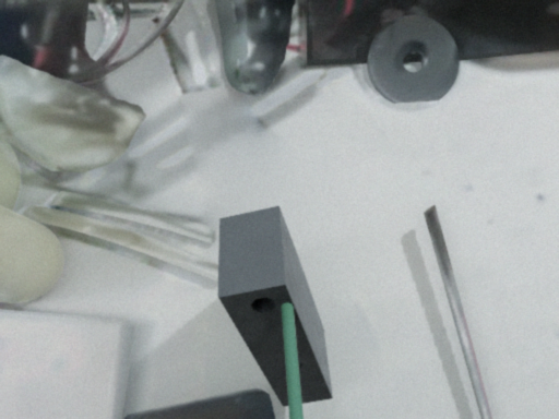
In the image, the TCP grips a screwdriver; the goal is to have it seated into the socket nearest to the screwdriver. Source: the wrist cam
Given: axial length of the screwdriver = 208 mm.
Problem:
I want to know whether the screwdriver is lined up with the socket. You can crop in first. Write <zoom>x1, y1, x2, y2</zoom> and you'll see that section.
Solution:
<zoom>220, 260, 340, 380</zoom>
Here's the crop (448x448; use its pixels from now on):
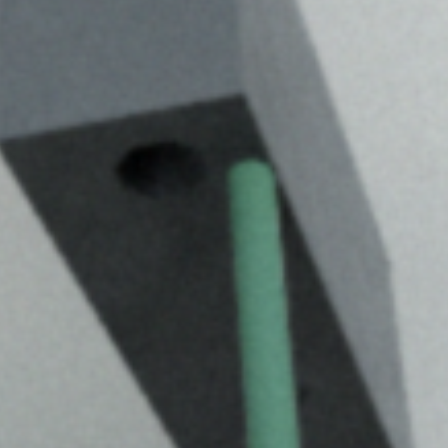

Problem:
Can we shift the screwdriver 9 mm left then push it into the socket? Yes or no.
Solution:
Yes. It's already straight, so go ahead.
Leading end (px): (251, 173)
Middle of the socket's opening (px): (162, 171)
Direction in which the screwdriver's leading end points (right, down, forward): [-0.06, -0.73, 0.68]

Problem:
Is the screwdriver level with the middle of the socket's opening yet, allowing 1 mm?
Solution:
Yes
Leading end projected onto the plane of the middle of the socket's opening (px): (251, 169)
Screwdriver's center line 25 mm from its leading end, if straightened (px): (270, 400)
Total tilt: 1°
